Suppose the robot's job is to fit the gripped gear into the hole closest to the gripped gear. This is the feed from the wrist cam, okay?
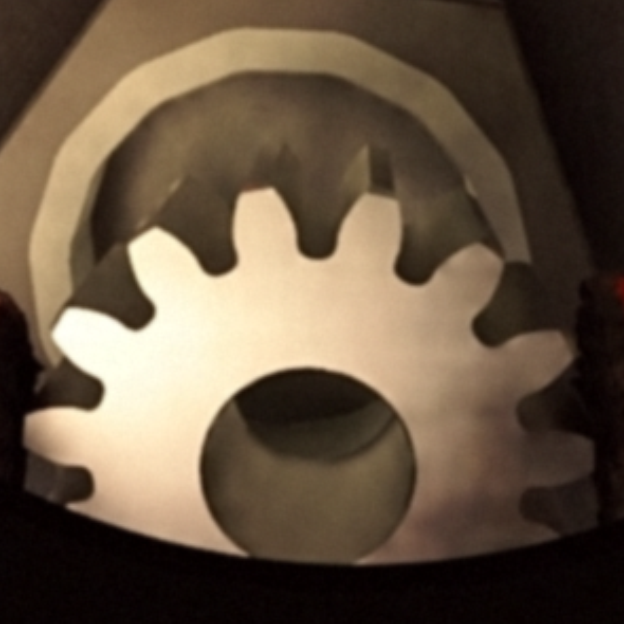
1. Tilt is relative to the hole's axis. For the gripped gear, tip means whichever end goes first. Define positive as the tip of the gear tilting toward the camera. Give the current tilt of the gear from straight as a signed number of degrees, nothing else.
-3.8
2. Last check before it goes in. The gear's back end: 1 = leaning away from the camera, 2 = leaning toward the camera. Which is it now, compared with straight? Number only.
2
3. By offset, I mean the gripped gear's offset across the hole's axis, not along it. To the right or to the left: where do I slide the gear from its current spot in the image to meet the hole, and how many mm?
To the left, 4 mm
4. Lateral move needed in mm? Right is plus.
-4 mm
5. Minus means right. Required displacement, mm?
4 mm
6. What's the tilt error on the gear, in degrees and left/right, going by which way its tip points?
1.5° right
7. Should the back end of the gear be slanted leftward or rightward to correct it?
It should be slanted rightward.
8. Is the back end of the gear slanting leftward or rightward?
It slants leftward.
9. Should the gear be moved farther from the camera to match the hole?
No
